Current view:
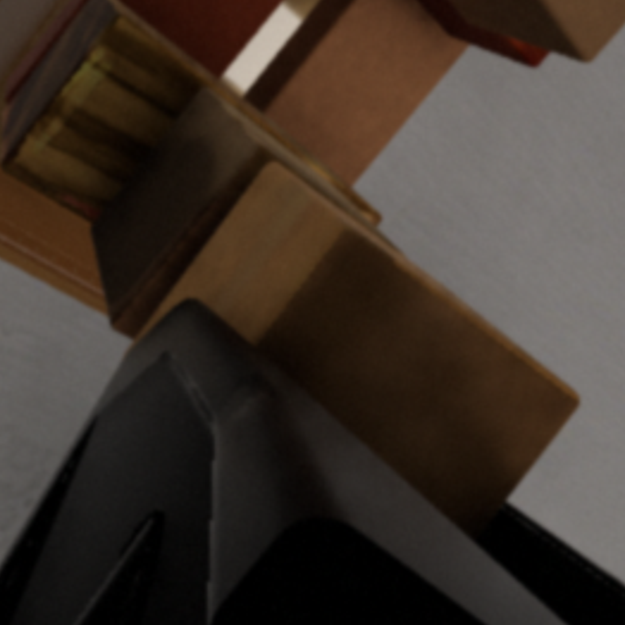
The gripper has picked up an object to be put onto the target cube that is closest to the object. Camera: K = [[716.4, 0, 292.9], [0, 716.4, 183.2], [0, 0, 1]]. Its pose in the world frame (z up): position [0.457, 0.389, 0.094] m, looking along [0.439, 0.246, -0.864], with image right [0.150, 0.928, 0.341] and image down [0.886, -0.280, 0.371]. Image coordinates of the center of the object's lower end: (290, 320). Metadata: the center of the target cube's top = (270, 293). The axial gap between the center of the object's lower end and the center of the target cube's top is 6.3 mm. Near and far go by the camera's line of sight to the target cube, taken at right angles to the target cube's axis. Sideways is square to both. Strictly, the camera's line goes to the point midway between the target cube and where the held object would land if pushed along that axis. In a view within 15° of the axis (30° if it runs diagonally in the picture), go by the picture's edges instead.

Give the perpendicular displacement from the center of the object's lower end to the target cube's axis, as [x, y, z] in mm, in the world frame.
[-0.3, -0.5, 0.0]

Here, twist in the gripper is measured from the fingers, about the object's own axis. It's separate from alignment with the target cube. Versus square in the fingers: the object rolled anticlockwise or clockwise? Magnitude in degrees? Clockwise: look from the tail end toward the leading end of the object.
1° clockwise

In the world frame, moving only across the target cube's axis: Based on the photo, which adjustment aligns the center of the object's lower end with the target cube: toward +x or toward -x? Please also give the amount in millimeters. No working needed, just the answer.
0.3 mm -x

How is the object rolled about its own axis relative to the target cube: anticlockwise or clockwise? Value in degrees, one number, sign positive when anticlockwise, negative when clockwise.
1

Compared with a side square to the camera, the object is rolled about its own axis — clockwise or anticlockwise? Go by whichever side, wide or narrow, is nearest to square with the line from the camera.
anticlockwise

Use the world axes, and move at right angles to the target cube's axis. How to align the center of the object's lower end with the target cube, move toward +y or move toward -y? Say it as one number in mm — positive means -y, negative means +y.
0.5

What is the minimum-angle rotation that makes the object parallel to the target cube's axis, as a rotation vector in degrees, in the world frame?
[-4, 11, 0]

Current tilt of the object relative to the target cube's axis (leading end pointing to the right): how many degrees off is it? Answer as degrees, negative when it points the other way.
1

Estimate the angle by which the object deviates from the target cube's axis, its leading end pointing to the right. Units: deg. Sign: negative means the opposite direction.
1

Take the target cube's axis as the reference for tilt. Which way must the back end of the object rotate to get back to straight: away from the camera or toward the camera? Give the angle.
Away from the camera, 12°

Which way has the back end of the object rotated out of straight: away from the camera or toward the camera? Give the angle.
Toward the camera, 12°

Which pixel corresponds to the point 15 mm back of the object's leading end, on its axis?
(324, 379)

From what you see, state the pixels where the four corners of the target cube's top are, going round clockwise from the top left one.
(260, 143), (413, 260), (278, 419), (106, 331)

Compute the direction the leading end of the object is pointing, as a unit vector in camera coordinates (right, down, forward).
[-0.23, -0.21, 0.95]

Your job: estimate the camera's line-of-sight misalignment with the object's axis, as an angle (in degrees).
27

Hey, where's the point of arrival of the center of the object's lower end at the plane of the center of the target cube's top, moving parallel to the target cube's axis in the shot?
(274, 294)

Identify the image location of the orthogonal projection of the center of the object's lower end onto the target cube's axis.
(286, 320)

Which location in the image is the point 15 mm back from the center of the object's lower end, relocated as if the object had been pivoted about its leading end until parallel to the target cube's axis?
(339, 398)

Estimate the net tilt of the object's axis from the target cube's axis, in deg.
12
